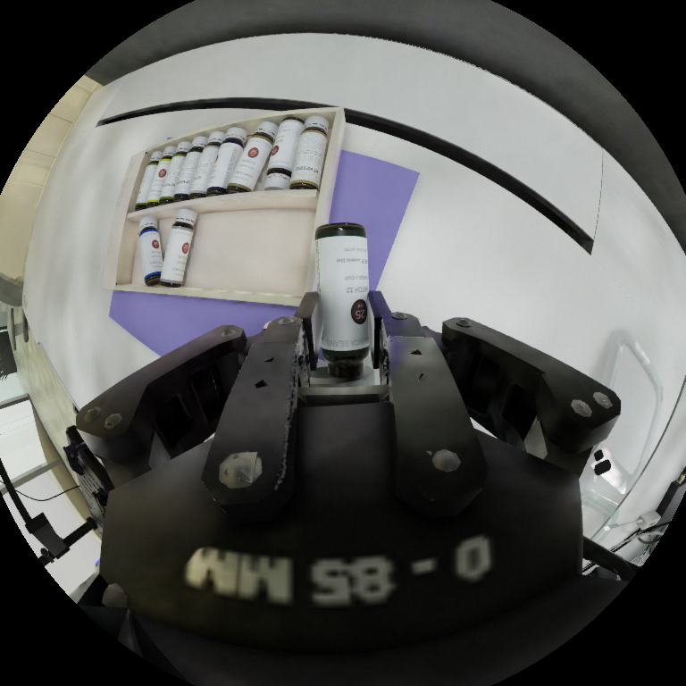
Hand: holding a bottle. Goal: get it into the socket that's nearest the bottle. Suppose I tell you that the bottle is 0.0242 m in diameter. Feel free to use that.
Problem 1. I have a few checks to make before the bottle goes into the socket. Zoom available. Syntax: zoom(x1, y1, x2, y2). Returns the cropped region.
zoom(250, 190, 480, 420)
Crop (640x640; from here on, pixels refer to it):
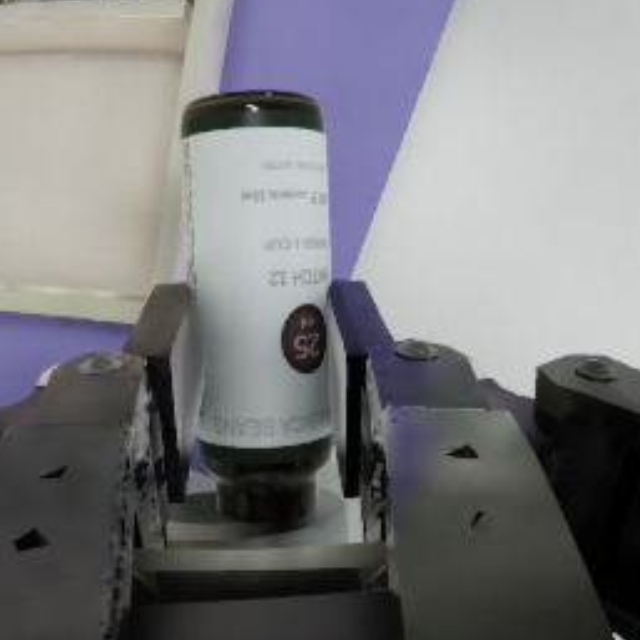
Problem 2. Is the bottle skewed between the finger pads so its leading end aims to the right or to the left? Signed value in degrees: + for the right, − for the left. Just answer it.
0
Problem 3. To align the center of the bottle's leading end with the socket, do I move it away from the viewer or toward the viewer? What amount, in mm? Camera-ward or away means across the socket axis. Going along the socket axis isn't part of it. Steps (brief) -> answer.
Leading end at [267, 504], socket at [222, 505]
Gap along the axis ≈ 2.9 mm
Pushed straight in, it lands at [268, 520]
Its miss has a component of 16.5 px toward the viewer
Scale that way ≈ 1.29 px/mm
Offset = 16.5 / 1.29 = 12.8 mm
Answer: Away, 12.8 mm
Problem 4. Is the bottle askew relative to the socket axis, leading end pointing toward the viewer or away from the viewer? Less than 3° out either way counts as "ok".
Away
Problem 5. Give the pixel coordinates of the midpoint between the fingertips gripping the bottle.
[262, 336]
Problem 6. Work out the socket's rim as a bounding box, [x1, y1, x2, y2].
[152, 490, 292, 524]
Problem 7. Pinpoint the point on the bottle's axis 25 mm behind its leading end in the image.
[262, 367]
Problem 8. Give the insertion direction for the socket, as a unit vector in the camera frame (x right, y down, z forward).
[0.04, 0.99, 0.13]
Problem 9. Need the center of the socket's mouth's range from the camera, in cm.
14.2 cm
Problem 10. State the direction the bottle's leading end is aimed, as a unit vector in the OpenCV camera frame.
[0.04, 0.97, 0.25]
